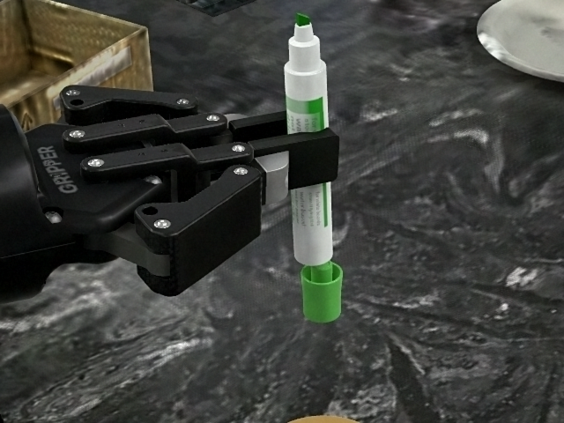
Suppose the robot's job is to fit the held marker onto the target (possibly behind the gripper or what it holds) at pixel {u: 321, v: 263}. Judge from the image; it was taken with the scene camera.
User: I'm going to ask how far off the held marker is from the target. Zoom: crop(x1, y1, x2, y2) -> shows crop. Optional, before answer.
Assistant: crop(260, 200, 370, 310)
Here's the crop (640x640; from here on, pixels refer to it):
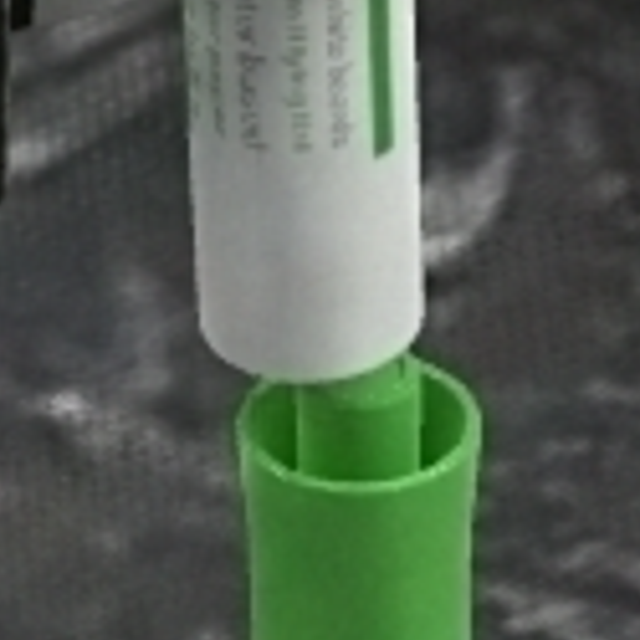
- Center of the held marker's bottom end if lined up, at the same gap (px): (357, 300)
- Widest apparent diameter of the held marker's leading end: 224 px
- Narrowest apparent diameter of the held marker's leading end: 127 px
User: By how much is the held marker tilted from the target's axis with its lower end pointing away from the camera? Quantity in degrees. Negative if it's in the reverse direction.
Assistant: -0.4
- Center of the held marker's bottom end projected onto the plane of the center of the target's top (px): (313, 390)
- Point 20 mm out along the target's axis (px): (354, 151)
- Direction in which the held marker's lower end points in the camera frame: [0.05, 0.84, 0.54]
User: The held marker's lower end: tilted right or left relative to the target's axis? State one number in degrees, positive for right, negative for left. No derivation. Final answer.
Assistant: 1.1
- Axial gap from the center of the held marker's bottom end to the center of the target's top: 6 mm
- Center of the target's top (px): (358, 368)
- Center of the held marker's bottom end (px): (311, 322)
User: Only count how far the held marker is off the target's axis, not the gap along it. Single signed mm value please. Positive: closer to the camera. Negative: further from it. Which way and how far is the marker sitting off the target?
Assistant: 3
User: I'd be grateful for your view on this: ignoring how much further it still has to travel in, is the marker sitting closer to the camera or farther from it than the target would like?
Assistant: closer
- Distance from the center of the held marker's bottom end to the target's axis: 4 mm
